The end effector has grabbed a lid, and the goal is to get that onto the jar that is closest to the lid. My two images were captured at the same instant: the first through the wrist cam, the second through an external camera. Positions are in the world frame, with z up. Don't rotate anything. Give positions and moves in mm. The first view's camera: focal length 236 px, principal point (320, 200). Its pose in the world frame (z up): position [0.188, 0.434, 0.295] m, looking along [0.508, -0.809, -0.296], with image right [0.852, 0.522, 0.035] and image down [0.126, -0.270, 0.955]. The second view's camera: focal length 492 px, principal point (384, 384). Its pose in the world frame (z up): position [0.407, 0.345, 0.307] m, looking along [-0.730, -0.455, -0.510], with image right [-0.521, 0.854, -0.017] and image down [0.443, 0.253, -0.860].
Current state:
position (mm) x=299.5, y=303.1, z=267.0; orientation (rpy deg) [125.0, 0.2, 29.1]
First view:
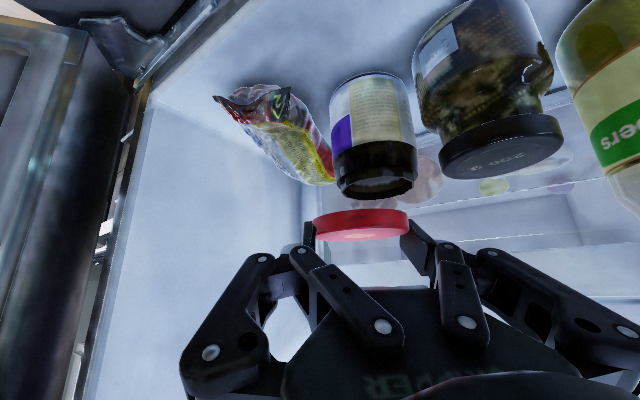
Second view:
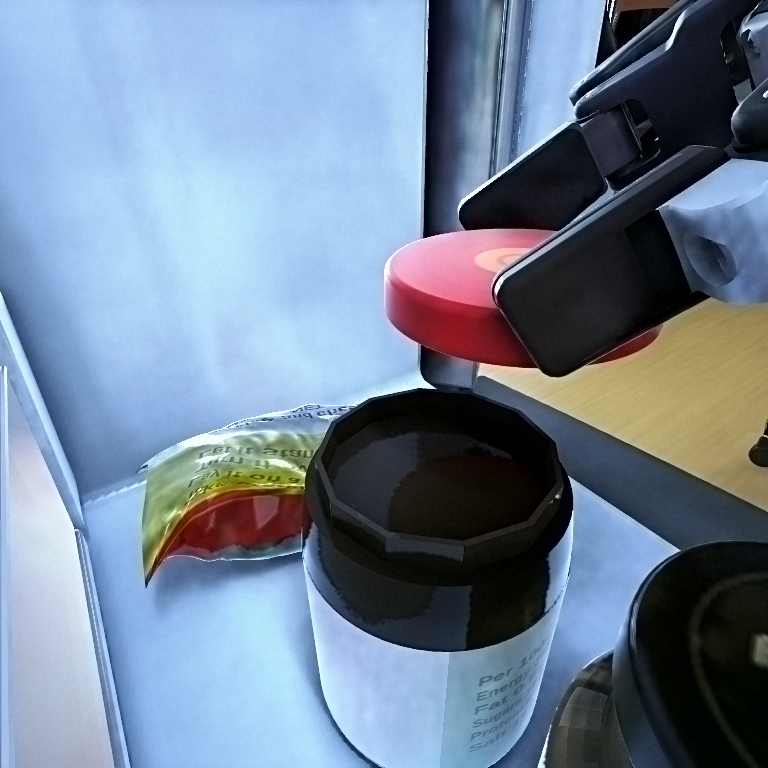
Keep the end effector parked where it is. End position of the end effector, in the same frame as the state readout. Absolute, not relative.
x=299.5, y=303.1, z=267.0
